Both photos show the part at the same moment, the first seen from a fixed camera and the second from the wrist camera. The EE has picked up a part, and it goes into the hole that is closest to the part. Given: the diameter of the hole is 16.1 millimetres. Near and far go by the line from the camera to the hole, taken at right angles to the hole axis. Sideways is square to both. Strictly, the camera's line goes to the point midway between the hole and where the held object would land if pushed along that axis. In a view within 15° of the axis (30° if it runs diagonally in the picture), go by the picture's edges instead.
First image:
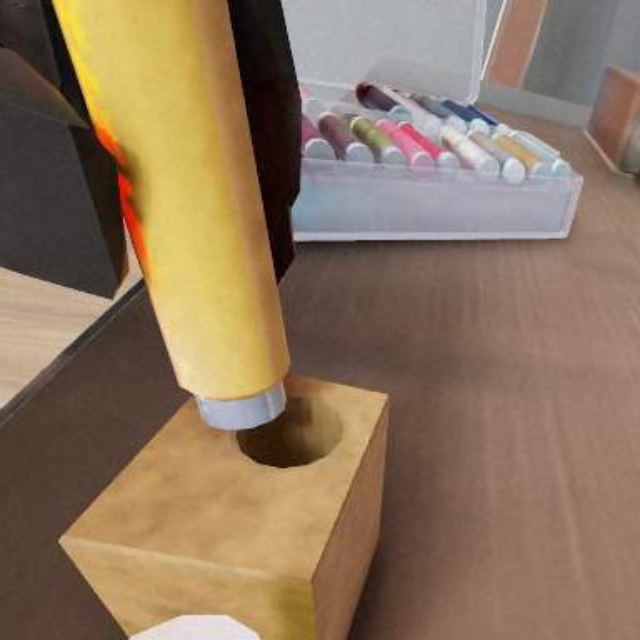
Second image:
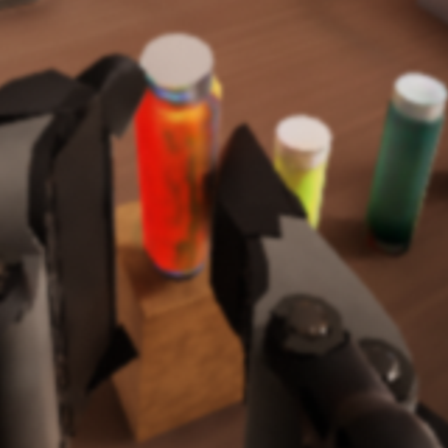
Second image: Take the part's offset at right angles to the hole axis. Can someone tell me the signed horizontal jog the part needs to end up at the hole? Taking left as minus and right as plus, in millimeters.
-3 mm
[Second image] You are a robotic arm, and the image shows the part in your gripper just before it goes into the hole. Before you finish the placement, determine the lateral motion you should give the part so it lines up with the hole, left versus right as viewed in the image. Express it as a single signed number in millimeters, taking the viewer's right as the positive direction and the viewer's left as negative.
-3 mm
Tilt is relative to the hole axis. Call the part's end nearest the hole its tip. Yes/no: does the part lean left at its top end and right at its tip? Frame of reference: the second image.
yes
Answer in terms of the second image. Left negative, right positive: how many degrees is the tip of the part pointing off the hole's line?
3°
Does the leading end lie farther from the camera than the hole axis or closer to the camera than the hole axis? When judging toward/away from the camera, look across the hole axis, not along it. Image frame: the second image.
Closer
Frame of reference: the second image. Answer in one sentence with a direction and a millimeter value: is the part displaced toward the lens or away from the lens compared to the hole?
It is displaced 7 mm toward the lens.
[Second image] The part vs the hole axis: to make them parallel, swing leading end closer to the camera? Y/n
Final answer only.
Yes
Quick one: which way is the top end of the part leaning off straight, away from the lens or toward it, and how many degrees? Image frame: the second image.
Toward the lens, 10°
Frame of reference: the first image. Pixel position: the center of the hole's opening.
[292, 430]
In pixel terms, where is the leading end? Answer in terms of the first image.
[245, 407]
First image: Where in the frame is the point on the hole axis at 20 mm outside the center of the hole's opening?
[280, 327]
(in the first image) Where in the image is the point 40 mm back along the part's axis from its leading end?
[173, 119]
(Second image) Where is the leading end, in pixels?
[179, 256]
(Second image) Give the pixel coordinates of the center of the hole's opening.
[169, 233]
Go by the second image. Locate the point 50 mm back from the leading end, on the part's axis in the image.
[177, 110]
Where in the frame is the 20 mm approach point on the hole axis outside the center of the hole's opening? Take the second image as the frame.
[174, 171]
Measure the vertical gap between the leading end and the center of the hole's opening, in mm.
2 mm
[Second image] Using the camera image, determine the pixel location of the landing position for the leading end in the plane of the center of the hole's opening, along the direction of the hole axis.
[178, 261]
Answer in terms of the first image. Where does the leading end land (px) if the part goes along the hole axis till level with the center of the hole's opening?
[246, 414]
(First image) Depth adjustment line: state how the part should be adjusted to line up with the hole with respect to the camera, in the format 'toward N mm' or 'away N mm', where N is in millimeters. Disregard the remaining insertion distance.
toward 5 mm
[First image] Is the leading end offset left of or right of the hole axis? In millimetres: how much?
Left, 6 mm
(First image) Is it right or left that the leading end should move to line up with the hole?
Right
